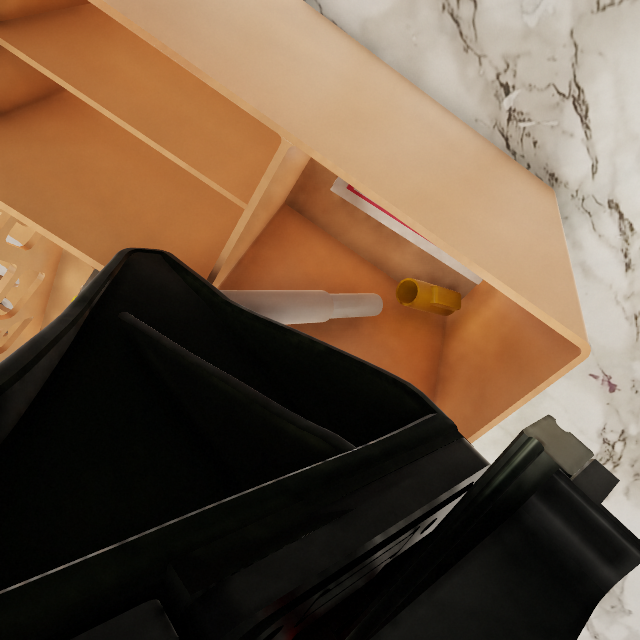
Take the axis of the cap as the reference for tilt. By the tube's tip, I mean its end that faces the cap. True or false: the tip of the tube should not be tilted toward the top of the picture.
True
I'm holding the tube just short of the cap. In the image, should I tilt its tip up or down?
Down
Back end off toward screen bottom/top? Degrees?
Toward screen bottom, 9°
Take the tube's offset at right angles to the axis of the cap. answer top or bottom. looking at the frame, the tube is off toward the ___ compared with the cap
bottom
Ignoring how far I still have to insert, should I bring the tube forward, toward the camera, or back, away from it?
I should bring it forward.
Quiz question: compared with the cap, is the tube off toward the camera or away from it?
Away from it
